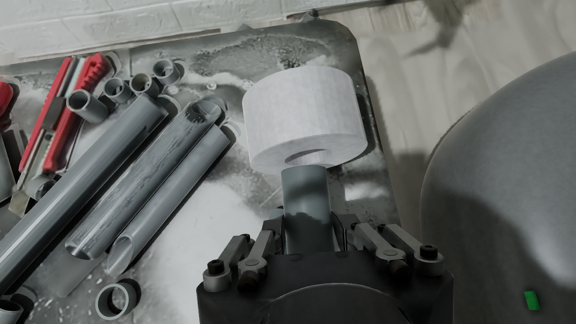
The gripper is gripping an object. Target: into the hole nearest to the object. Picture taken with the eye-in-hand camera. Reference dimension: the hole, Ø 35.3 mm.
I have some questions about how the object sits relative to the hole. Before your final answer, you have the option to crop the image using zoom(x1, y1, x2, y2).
zoom(260, 130, 400, 270)
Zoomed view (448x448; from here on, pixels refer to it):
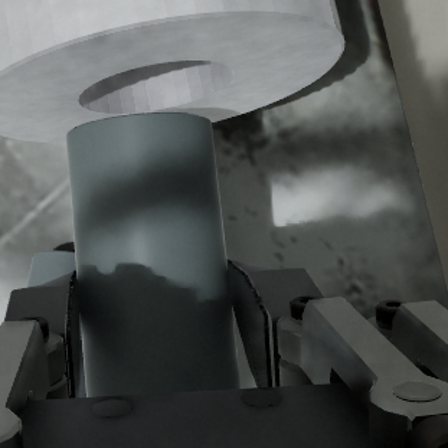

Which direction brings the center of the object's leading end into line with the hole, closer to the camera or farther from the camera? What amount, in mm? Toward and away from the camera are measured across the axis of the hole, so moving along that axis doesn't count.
closer, 2 mm

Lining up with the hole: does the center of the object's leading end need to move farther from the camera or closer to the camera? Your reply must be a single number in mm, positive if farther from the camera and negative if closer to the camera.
-2

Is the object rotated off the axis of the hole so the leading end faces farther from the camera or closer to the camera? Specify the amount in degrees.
closer, 3°

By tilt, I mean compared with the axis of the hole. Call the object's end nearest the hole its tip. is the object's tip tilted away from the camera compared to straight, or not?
no

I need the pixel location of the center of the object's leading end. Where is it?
(138, 128)

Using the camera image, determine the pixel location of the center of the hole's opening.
(156, 88)

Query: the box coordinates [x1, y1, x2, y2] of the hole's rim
[78, 60, 234, 113]

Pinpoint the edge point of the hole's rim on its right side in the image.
(234, 74)

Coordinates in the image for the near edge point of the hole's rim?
(152, 64)

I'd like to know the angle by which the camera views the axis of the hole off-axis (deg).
73°

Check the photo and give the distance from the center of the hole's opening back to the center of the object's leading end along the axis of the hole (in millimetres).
8 mm

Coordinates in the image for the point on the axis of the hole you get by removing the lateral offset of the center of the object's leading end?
(162, 121)

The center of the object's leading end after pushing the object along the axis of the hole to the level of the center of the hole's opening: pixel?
(132, 95)

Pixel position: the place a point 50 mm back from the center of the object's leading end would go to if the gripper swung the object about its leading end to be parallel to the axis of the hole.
(178, 354)
